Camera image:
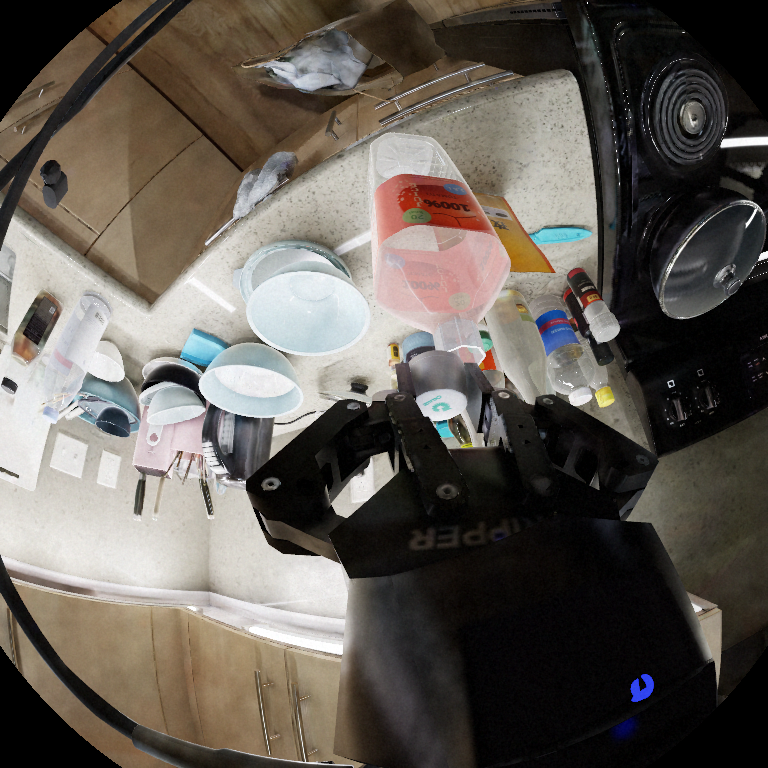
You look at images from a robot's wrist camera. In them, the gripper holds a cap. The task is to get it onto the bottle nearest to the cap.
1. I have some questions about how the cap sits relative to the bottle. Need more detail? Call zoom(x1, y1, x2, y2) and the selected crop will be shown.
zoom(310, 290, 510, 490)
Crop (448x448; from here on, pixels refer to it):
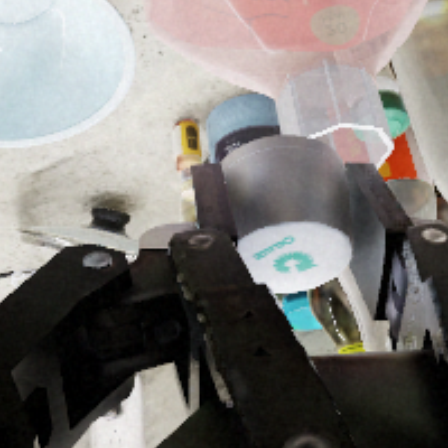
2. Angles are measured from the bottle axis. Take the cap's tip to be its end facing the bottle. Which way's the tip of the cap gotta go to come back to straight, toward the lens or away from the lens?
Toward
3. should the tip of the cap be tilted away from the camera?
no
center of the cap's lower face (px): (278,180)
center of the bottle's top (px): (340,155)
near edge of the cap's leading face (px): (267,135)
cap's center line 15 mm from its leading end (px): (286,230)
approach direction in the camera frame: [-0.06, -0.86, 0.50]
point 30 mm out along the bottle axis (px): (364,264)
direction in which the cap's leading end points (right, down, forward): [-0.01, -0.79, 0.61]
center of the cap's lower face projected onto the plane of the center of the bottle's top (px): (275,162)
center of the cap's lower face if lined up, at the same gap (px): (345,173)
